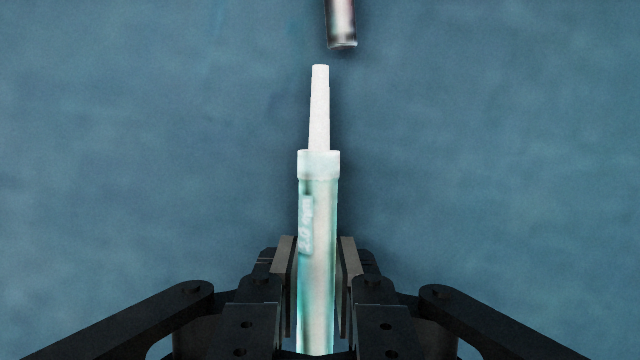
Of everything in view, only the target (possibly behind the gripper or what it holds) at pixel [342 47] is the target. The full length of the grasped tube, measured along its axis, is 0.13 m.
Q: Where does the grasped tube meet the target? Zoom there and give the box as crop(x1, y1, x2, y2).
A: crop(240, 10, 380, 150)
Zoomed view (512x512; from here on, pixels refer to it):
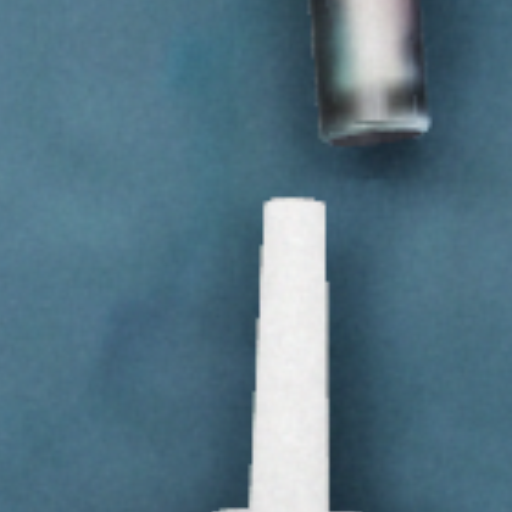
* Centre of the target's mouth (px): (374, 138)
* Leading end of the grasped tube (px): (295, 203)
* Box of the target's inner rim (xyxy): [328, 130, 421, 145]
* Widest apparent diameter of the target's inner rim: 93 px
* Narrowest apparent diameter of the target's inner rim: 12 px
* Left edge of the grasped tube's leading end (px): (264, 203)
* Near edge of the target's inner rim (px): (375, 131)
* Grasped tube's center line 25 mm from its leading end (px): (289, 457)
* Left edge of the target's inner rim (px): (328, 142)
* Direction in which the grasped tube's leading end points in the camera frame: [0.02, -0.99, -0.14]
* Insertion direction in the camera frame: [-0.09, -0.98, -0.20]
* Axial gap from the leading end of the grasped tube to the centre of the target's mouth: 5.8 mm
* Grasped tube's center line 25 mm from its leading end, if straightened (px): (316, 455)
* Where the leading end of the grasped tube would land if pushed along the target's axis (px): (289, 142)

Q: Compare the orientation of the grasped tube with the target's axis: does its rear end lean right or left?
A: Left

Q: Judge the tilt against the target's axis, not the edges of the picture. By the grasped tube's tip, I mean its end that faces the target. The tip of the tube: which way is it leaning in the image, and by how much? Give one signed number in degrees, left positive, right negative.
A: -6°

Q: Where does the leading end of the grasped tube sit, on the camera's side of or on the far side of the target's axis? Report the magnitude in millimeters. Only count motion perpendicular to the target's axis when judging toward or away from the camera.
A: Unclear from this view: somewhere between 12.0 mm to the camera's side and 0.0 mm. I'd look again from closer, or from another side.

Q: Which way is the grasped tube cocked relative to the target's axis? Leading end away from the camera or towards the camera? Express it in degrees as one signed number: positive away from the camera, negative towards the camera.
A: 4
